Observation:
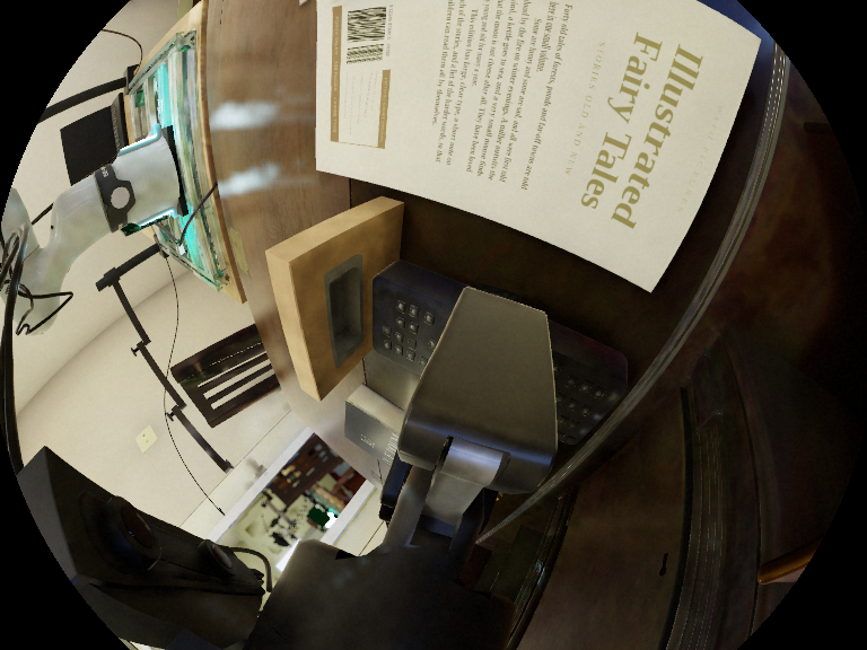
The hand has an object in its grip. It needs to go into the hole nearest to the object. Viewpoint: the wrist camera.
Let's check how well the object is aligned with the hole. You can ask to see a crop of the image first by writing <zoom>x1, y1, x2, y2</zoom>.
<zoom>300, 110, 690, 500</zoom>
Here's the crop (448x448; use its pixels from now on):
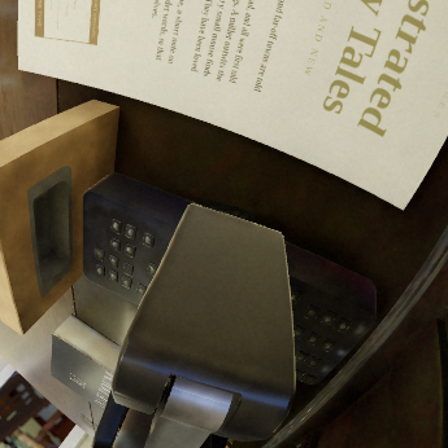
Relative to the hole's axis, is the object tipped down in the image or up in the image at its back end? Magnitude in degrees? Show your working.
Leading end at (94, 225)
50 mm back along its center line: (183, 266)
If it were straight, that would be at (182, 268)
The difference has a component of 2.4 px up in the image
At about 2.15 px/mm, that's 2.4 / 2.15 = 1.1 mm
Its back end leans asin(1.1 / 50) = 1° that way, so its leading end points down in the image
Answer: 1 degree up
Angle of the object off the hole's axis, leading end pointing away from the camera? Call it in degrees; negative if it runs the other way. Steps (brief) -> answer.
If it were straight, the object would be seen about 64° from end-on
It's seen about 64° from end-on
Its back end leans 64 - 64 = 0°
Answer: 0
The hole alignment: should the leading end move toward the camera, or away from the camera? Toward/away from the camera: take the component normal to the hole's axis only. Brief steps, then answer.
Leading end at (94, 225), hole at (53, 236)
Gap along the axis ≈ 15.8 mm
Pushed straight in, it lands at (70, 214)
Its miss has a component of 5.1 px away from the camera
Scale that way ≈ 0.98 px/mm
Offset = 5.1 / 0.98 = 5.2 mm
Answer: Toward
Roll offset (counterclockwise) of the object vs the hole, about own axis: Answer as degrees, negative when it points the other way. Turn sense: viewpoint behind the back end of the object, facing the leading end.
-1
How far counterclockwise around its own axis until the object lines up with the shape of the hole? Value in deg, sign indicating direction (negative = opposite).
+1
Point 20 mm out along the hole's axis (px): (84, 252)
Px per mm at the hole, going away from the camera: 1.0
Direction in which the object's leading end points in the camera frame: [-0.88, -0.40, 0.27]
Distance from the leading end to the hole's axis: 15.1 mm
